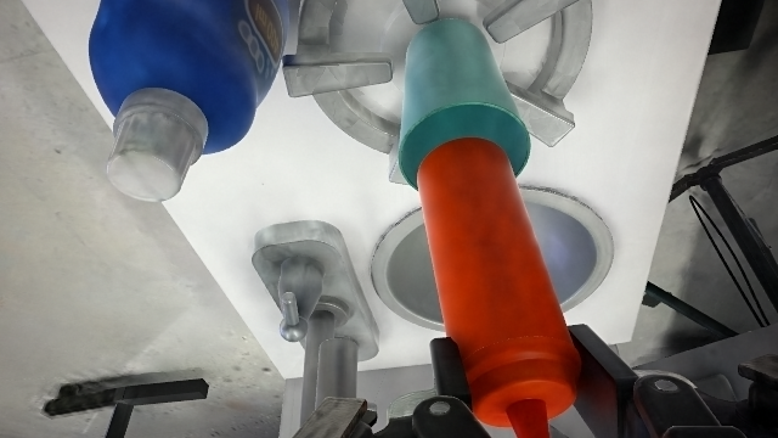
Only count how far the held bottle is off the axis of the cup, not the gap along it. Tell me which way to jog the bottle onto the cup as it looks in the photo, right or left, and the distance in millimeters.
Right, 1.4 millimeters
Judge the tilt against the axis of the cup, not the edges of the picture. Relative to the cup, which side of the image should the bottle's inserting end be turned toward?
Right
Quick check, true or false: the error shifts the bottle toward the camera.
False
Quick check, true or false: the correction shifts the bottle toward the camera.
True
